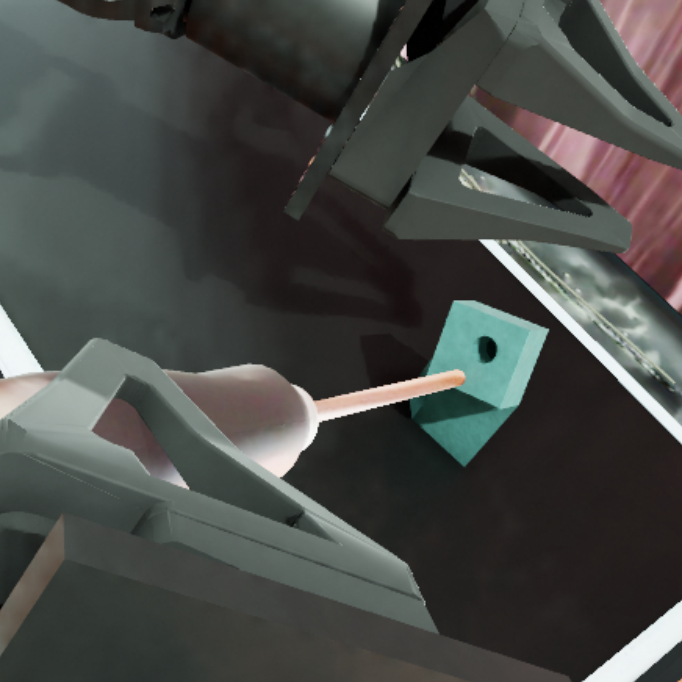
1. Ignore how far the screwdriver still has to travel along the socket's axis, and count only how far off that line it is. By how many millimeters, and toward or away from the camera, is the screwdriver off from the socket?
9 mm away from the camera.
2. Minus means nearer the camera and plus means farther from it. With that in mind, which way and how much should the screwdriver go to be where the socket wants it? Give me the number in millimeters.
-9 mm
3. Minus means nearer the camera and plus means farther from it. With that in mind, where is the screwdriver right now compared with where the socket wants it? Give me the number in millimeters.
+9 mm
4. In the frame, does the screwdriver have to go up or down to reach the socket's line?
It has to go up in the frame.
